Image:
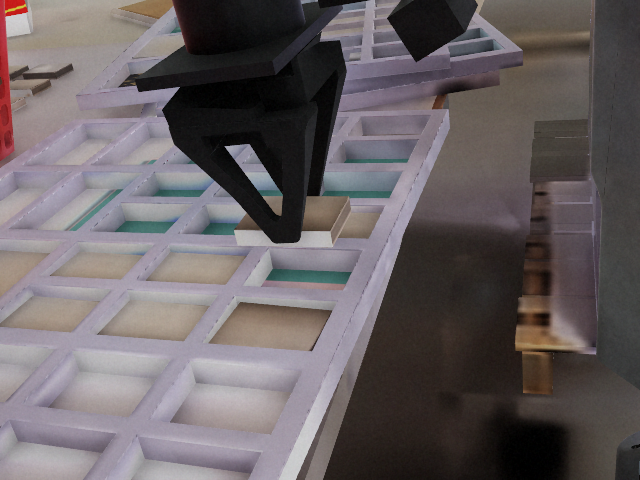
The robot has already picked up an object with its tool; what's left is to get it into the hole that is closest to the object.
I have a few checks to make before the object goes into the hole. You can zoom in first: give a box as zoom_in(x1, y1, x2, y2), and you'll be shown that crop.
zoom_in(160, 110, 410, 360)
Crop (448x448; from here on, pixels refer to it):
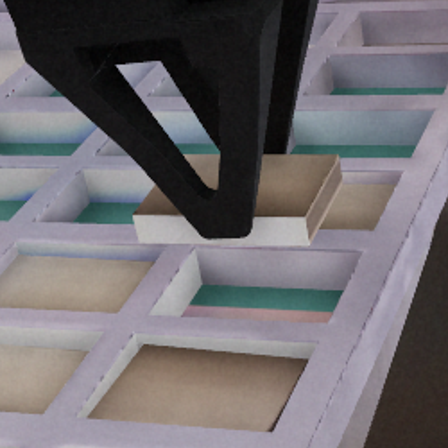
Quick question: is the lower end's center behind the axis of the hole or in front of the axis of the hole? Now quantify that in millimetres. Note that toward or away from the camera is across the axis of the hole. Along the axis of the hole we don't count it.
2.0 mm behind
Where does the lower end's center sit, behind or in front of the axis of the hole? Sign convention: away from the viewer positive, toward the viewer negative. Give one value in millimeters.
2.0
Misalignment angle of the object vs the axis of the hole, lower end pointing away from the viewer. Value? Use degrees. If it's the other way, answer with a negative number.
1
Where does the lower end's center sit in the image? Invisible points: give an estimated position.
[242, 213]
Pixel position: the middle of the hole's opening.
[256, 282]
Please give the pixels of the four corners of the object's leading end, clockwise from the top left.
[183, 182], [343, 183], [309, 247], [138, 244]
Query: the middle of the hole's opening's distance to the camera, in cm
42.0 cm
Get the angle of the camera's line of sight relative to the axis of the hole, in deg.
60
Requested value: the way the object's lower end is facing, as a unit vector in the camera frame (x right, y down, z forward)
[0.15, 0.86, 0.48]
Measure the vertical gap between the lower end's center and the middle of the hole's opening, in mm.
23.1
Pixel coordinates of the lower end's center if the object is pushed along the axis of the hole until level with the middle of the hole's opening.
[254, 279]
